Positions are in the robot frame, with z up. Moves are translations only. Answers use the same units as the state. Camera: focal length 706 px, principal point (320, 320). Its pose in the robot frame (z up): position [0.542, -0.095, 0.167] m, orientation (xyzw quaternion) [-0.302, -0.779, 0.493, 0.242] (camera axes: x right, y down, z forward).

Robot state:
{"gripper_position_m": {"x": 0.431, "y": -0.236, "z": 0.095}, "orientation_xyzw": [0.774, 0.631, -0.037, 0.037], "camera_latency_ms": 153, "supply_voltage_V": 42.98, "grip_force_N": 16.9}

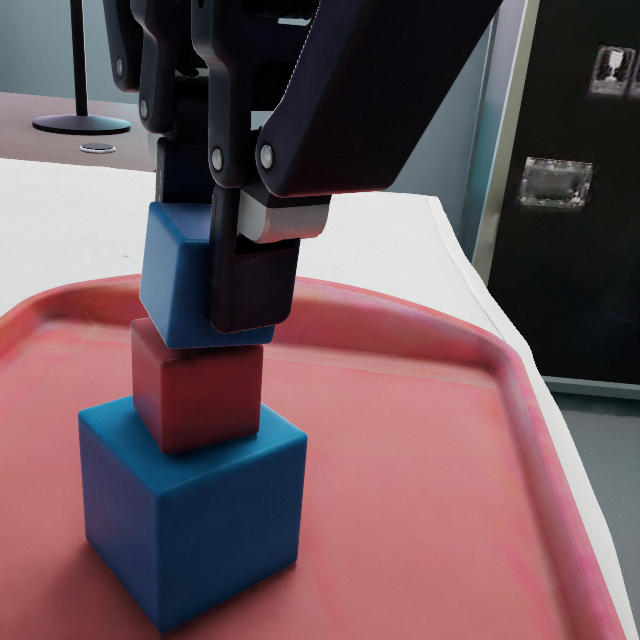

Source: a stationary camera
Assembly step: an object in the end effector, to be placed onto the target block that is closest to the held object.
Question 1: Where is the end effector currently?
{"x": 0.431, "y": -0.236, "z": 0.095}
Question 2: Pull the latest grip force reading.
16.9 N
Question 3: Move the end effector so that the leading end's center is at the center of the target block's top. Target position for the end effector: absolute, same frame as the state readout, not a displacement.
{"x": 0.431, "y": -0.240, "z": 0.090}
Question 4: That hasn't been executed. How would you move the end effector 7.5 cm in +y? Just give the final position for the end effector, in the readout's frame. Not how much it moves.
{"x": 0.431, "y": -0.161, "z": 0.095}
